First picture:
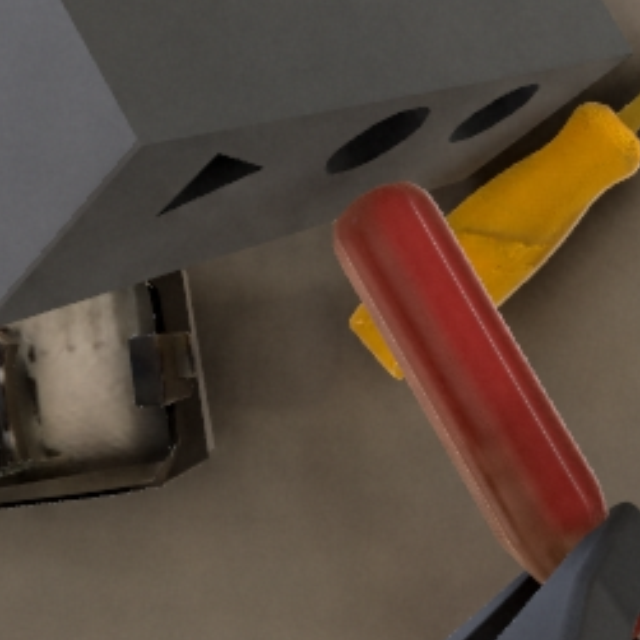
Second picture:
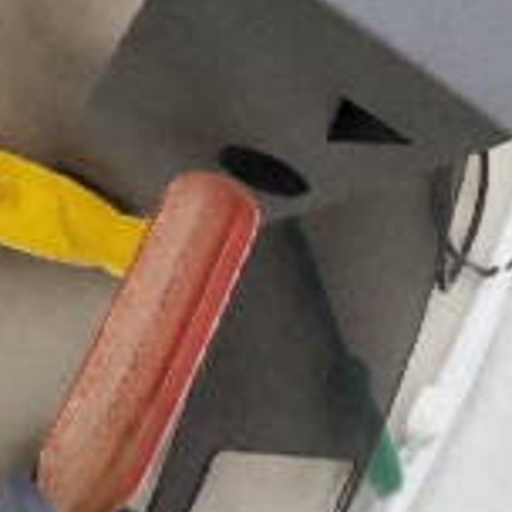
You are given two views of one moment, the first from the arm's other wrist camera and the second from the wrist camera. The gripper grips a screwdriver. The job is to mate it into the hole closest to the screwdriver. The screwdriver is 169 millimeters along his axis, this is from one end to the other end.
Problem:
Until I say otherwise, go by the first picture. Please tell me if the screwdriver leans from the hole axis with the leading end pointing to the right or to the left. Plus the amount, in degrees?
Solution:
0.4° left
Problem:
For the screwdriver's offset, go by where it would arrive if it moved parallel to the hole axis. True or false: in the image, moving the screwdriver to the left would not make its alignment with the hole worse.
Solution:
False
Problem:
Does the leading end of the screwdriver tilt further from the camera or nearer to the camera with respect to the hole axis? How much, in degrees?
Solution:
0.6° further
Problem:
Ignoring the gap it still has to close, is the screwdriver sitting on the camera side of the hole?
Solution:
No
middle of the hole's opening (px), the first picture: (377, 141)
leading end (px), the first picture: (366, 194)
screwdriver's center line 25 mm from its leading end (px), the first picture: (445, 331)
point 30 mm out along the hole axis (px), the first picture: (473, 308)
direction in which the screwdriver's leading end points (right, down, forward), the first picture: [-0.50, -0.86, 0.10]
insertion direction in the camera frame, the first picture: [-0.49, -0.87, 0.09]
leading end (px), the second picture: (223, 181)
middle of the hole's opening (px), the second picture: (261, 173)
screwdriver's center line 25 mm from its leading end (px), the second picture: (168, 303)
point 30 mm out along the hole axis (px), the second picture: (198, 314)
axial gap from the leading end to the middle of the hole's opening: 5.8 mm
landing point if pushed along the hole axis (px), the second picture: (235, 155)
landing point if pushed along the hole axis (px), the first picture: (348, 163)
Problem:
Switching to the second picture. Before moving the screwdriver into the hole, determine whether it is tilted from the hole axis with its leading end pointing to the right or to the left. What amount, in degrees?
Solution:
0.7° left
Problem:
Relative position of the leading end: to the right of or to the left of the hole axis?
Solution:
left
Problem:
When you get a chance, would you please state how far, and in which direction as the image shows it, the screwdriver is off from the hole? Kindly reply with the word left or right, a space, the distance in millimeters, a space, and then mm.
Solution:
left 6.0 mm
